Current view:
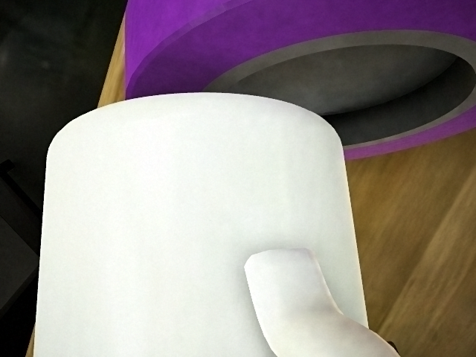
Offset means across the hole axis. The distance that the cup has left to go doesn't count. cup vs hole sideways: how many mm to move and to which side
35 mm, right

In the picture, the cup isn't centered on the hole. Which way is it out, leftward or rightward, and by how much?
Leftward, 35 mm

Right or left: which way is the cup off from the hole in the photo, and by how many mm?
Left, 35 mm

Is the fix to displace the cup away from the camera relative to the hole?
Yes

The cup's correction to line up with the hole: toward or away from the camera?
Away
